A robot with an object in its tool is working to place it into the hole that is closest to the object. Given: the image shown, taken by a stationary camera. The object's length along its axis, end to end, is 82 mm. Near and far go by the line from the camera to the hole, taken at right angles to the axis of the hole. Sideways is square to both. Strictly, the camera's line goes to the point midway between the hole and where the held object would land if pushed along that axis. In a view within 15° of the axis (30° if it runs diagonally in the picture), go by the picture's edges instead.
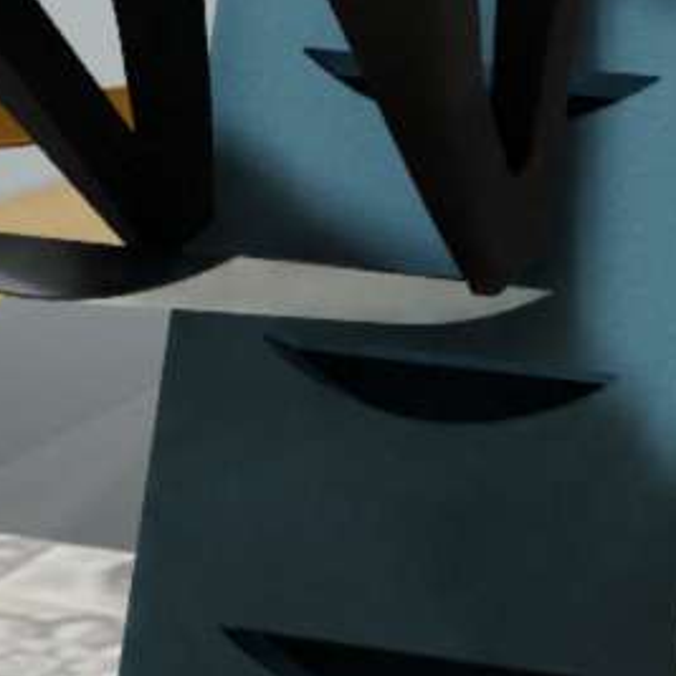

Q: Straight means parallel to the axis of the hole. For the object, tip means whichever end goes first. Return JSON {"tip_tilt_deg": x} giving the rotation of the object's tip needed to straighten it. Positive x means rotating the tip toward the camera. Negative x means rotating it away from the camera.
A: {"tip_tilt_deg": -7}

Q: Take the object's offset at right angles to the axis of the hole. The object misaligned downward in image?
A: No

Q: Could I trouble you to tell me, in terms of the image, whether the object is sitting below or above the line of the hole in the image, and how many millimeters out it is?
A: Above, 8.7 mm

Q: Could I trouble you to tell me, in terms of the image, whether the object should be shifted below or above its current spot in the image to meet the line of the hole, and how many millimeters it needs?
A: Below, 8.7 mm

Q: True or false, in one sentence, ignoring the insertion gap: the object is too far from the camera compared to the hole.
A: True, it is too far from the camera.

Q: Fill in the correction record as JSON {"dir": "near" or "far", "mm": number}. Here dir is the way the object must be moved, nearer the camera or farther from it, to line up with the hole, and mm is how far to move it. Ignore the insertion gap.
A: {"dir": "near", "mm": 9.8}

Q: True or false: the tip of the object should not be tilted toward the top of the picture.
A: True

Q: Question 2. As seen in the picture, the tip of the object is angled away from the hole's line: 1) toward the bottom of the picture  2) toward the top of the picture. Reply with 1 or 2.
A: 2
